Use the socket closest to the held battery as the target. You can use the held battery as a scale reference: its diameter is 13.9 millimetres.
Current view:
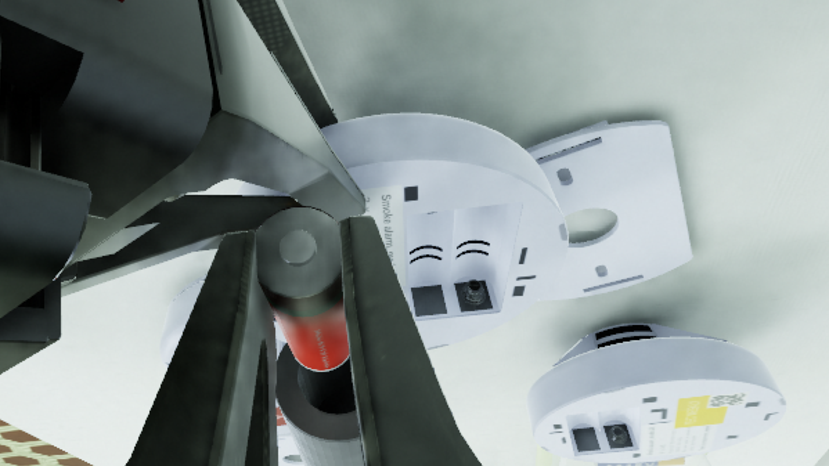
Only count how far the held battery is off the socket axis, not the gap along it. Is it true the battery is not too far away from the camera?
No

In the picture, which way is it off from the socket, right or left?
left

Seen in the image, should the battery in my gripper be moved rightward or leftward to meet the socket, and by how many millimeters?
Rightward, 1.8 mm

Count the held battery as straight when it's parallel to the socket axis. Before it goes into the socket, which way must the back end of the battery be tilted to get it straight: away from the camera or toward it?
The back end must be tilted 14° away from the camera.
